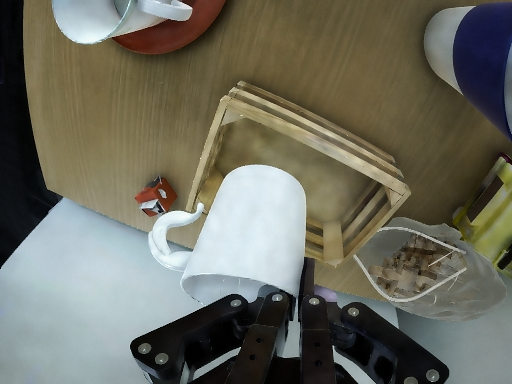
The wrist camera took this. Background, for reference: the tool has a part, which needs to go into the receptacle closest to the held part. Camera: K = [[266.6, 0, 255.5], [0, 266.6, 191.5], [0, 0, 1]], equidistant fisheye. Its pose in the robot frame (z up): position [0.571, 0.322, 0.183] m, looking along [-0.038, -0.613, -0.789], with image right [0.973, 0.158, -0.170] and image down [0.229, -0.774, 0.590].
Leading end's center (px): (262, 196)
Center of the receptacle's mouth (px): (292, 202)
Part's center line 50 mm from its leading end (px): (250, 254)
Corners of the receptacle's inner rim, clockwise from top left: (225, 107), (404, 195), (335, 266), (191, 207)
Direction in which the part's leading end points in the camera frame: [0.17, -0.73, 0.66]
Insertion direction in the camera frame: [0.17, -0.59, 0.79]
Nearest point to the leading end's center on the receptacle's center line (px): (292, 209)
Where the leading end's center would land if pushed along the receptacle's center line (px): (264, 190)
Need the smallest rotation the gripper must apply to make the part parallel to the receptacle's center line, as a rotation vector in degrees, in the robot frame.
[-11, -1, 0]
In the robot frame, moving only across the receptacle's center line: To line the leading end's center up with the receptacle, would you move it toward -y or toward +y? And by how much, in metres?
-y, 0.0057 m
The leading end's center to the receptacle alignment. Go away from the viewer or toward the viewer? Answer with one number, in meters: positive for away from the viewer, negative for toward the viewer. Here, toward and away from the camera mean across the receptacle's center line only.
0.0076
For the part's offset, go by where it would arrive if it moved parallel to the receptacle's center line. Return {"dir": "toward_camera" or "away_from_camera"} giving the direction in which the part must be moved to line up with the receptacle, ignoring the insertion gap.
{"dir": "away_from_camera"}
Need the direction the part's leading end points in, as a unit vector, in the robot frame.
[-0.03, 0.18, -0.98]
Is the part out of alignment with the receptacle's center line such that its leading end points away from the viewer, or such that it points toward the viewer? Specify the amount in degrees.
Toward, 11°
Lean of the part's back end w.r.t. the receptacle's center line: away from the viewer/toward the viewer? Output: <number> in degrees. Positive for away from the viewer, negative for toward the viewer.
11
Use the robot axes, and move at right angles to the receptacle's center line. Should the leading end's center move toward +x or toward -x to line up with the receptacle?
+x
